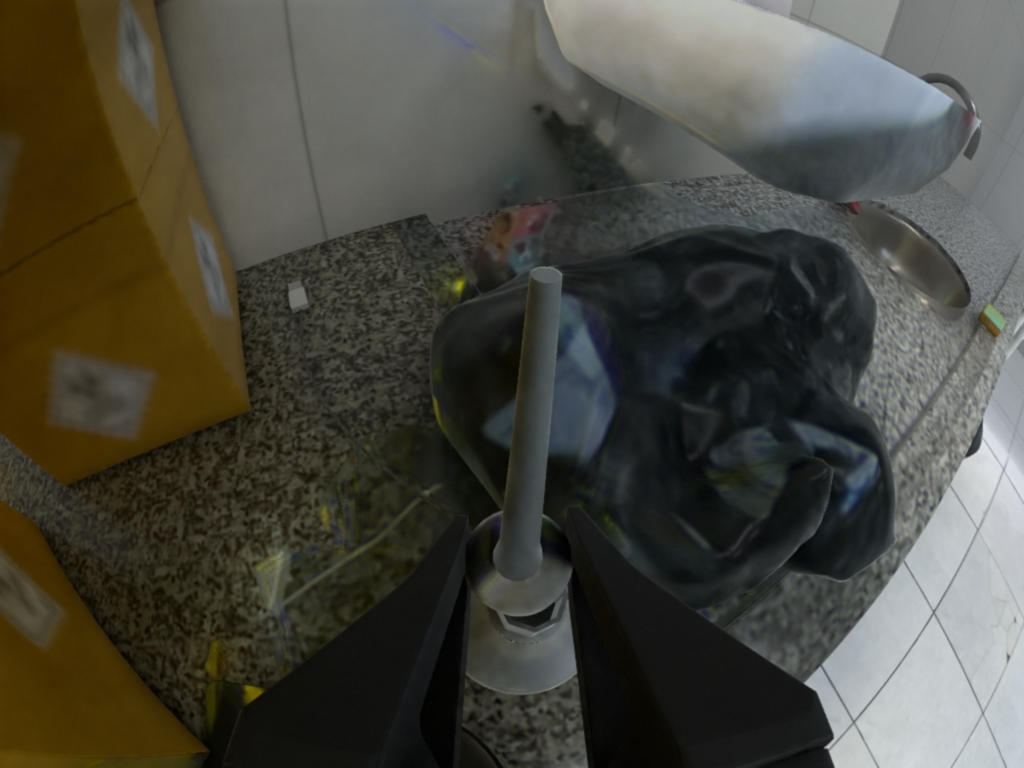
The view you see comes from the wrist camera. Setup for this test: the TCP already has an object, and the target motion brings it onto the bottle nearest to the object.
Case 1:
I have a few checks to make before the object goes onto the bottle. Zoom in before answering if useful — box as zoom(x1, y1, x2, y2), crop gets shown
zoom(320, 330, 650, 660)
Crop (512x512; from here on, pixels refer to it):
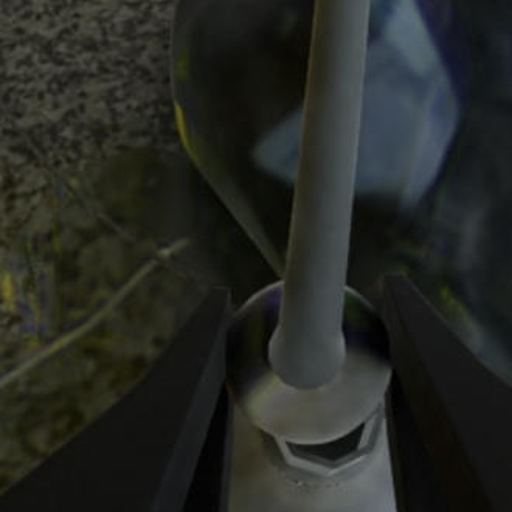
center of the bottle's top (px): [330, 415]
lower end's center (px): [308, 372]
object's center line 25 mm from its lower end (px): [306, 351]
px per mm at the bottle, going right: 5.6
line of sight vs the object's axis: 7 degrees
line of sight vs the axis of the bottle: 12 degrees

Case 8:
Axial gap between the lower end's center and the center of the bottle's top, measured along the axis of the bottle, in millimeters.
Unclear when looking along the axis: about 0 to 14 mm. A look from the side would help.
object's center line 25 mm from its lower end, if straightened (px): [323, 331]
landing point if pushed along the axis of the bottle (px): [305, 381]

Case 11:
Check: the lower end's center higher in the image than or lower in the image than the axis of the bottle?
higher

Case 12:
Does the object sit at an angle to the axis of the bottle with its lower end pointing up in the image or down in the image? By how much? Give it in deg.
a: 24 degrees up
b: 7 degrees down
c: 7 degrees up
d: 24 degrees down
c

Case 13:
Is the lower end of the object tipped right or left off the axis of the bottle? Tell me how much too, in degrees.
5 degrees right

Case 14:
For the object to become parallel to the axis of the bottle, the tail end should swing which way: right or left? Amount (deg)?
5 degrees right
